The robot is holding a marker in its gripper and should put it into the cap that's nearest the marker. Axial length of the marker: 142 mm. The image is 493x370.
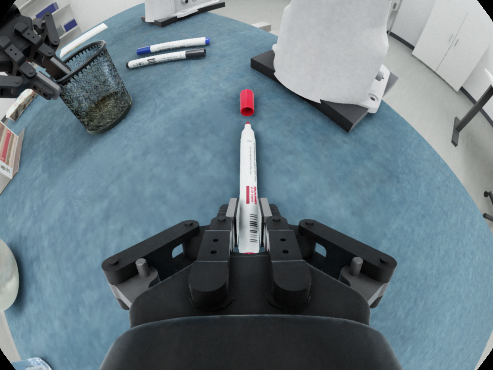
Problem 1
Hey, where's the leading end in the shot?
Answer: [247, 122]
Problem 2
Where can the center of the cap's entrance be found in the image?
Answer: [247, 111]
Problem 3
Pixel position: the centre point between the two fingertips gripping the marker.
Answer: [248, 213]
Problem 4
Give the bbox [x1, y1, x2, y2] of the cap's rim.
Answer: [241, 107, 253, 115]
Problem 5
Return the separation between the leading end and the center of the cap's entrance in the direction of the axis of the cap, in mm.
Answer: 16
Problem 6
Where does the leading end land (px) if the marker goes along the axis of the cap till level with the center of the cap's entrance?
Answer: [247, 111]
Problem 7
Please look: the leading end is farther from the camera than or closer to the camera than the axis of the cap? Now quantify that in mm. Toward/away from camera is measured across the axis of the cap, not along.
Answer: 0 mm
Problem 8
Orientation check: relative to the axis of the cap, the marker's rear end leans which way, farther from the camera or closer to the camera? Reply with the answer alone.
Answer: Closer
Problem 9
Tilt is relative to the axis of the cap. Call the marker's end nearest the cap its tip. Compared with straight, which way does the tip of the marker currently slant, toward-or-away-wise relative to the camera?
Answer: Away from the camera
